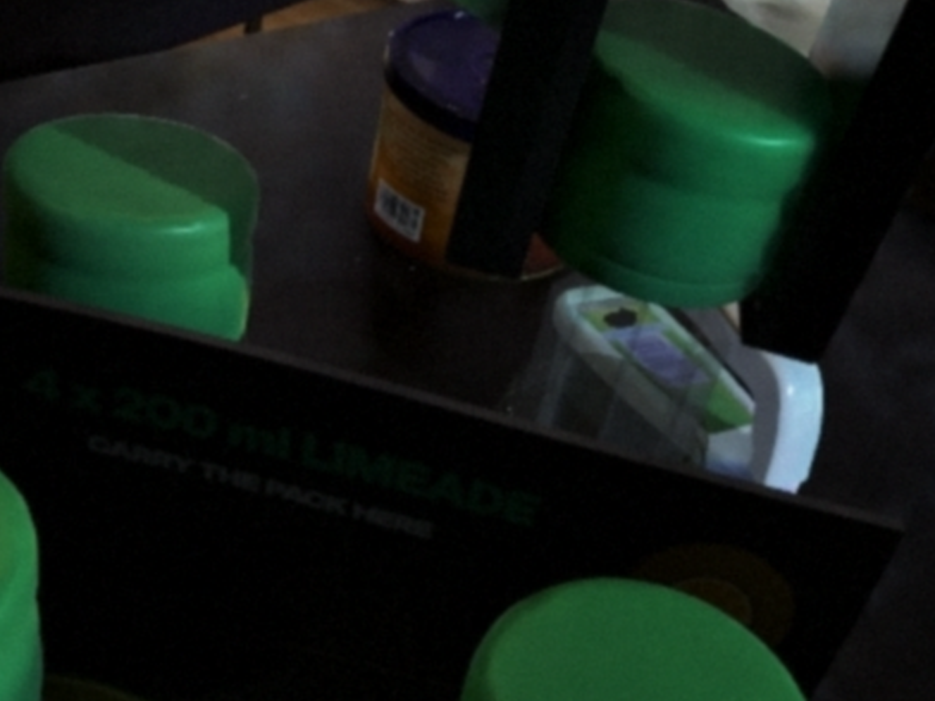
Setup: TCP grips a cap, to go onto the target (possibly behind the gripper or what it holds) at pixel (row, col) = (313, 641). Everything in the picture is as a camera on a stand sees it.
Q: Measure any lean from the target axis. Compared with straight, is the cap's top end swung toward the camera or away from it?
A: The top end is swung toward the camera.

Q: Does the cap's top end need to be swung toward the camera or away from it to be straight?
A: The top end needs to be swung away from the camera.

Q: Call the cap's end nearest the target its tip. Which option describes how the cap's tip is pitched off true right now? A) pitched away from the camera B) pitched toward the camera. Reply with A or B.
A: A

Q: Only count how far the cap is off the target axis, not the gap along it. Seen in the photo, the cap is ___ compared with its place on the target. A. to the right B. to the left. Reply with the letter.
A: B

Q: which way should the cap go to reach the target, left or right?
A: right

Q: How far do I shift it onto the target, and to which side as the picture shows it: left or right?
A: 2 mm to the right

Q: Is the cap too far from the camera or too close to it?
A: Too close to the camera, by 6 mm.

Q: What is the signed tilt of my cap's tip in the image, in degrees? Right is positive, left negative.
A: -4°
